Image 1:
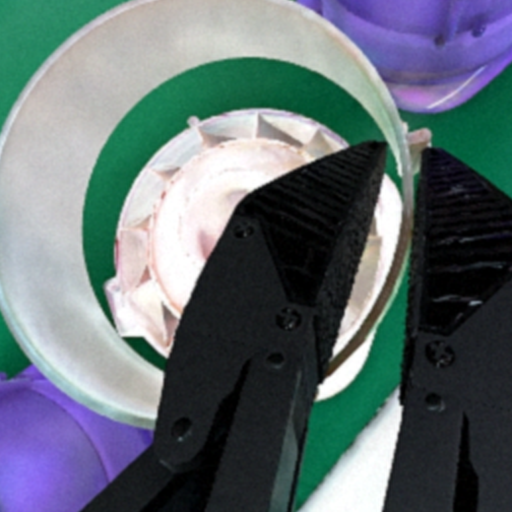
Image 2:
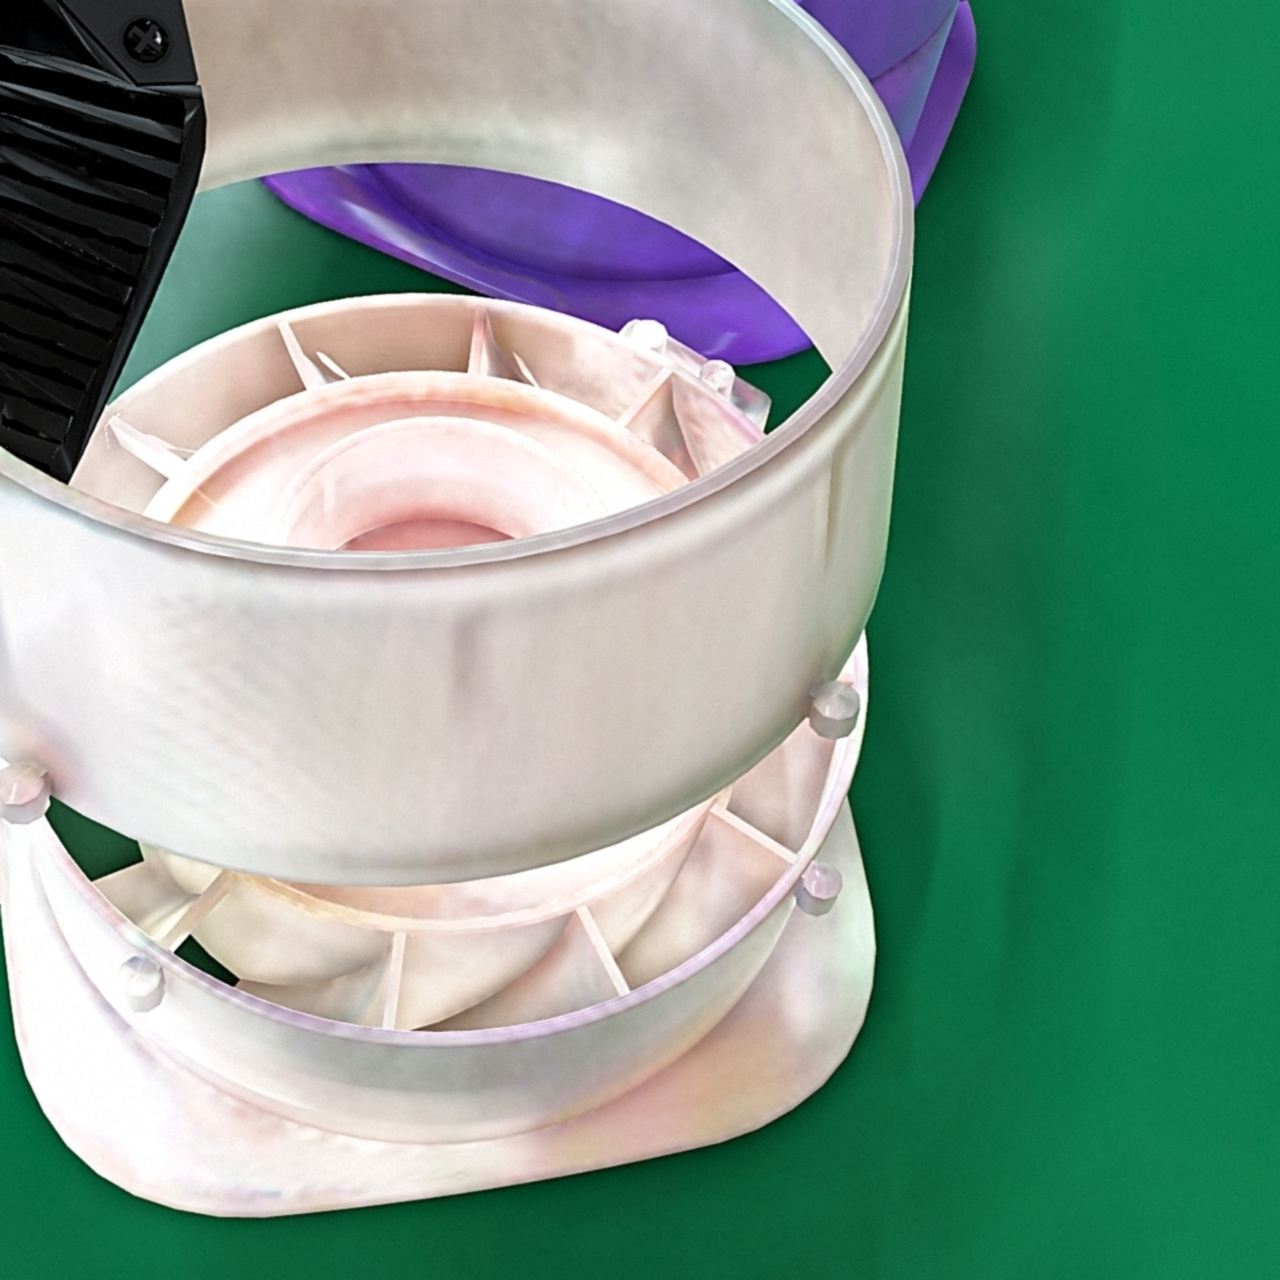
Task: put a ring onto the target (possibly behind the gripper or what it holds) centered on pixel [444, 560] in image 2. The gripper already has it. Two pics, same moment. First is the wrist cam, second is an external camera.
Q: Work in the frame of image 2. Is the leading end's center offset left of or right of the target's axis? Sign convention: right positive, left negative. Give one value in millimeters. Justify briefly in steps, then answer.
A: Leading end at [398, 469], target at [444, 560]
Gap along the axis ≈ 21.8 mm
Pushed straight on, it lands at [395, 561]
Its miss has a component of 49.2 px left
Scale that way ≈ 7.31 px/mm
Offset = 49.2 / 7.31 = 6.7 mm
Final answer: -6.7
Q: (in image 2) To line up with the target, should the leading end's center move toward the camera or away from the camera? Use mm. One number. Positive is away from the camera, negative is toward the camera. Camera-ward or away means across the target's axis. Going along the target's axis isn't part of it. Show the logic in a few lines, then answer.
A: Image 2: leading end at [398, 469], target at [444, 560]
Image 1: leading end at [234, 214], target at [234, 222]
Let g be the gap along the axis, d the offset away from image 2's camera, and s the offset to the right in image 2
s ≈ -6.7 mm
In image 2 it looks 11.2 mm out along the axis: 0.55 g + 0.84 d + 0.02 s = 11.2
In image 1 it looks -2.2 mm across the axis (down is positive): 0.97 d + 0.23 s = -2.2
Solving: g = 21.6 mm, d = -0.7 mm
Final answer: 0.7
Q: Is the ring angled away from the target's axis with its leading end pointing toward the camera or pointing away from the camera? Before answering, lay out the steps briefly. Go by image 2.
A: If it were straight, the ring would be seen about 35° from end-on
It's seen about 43° from end-on
Its tail end leans 43 - 35 = 8° away from the camera, so its leading end points toward the camera
Final answer: Toward
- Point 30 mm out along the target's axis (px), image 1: [211, 201]
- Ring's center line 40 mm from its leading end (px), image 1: [192, 195]
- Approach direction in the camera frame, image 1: [0.15, 0.30, 0.94]
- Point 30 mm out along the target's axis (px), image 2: [454, 430]
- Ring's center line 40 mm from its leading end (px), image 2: [391, 229]
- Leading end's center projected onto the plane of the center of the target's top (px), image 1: [248, 228]
